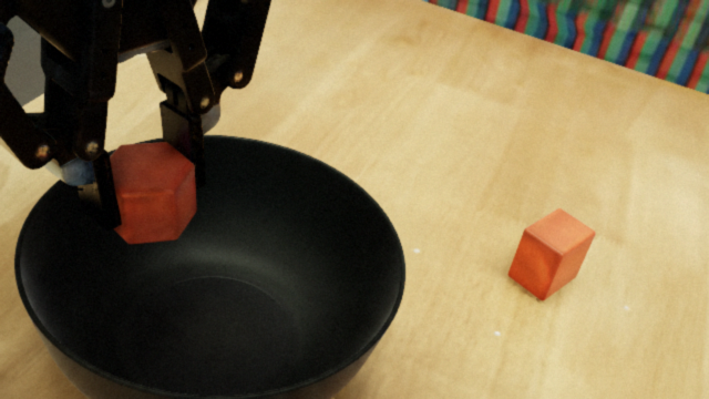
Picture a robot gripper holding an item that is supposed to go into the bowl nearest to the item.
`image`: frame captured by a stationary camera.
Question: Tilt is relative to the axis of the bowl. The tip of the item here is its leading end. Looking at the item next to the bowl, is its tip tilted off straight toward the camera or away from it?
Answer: Its tip is tilted off away from the camera.
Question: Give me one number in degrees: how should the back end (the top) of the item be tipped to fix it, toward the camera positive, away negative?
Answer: -2°
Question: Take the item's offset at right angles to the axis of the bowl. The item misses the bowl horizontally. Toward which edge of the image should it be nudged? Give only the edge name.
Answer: right
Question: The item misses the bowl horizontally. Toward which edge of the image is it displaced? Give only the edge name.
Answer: left
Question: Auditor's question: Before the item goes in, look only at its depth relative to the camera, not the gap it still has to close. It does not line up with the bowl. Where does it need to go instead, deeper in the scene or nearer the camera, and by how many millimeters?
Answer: Nearer the camera, 8 mm
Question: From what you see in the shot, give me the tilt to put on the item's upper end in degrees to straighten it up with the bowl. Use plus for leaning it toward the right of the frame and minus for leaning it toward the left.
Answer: 4°
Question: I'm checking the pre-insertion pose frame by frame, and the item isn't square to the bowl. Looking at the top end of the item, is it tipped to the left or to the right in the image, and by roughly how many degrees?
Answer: To the left, about 4°
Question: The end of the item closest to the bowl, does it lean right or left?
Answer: It leans right.
